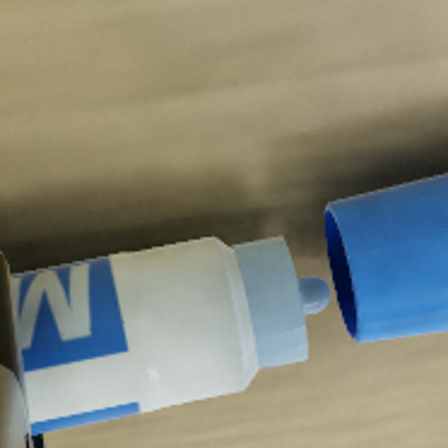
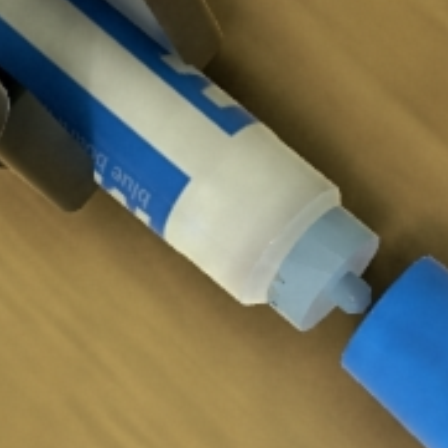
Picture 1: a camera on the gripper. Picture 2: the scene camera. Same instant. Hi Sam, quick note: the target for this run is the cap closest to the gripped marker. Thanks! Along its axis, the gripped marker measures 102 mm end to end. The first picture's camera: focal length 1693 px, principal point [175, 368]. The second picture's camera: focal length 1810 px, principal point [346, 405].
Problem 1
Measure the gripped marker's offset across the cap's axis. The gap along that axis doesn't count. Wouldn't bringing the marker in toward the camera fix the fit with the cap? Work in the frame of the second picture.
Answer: No

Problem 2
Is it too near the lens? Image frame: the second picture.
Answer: Yes

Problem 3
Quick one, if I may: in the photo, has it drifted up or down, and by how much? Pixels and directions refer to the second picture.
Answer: Down, 1.0 mm

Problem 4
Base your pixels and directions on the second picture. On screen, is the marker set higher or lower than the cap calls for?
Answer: lower
